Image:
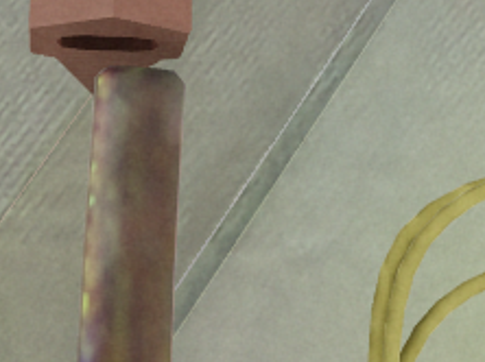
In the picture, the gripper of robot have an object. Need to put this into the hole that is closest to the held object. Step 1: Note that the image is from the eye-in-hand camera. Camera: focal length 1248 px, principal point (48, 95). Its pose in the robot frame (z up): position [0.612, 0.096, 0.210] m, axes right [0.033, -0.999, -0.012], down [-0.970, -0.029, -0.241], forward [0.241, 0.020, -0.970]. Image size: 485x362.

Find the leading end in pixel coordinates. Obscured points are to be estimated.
(139, 69)

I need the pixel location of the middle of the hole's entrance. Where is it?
(107, 43)

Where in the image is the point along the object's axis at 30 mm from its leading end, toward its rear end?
(132, 279)

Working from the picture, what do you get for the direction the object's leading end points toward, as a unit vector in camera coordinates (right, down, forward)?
[0.04, -0.98, 0.20]

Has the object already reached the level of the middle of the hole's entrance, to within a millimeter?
No

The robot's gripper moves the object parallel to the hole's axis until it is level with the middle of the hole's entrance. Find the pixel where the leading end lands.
(139, 41)

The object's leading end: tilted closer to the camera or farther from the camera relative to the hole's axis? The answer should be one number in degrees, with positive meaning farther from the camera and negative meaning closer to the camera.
-3

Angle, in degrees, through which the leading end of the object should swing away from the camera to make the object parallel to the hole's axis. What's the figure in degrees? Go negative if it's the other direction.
3

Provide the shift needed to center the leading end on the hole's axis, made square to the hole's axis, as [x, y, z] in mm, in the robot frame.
[0.0, 4.6, -1.8]

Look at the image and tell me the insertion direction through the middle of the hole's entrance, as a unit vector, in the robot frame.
[1.00, 0.00, 0.00]
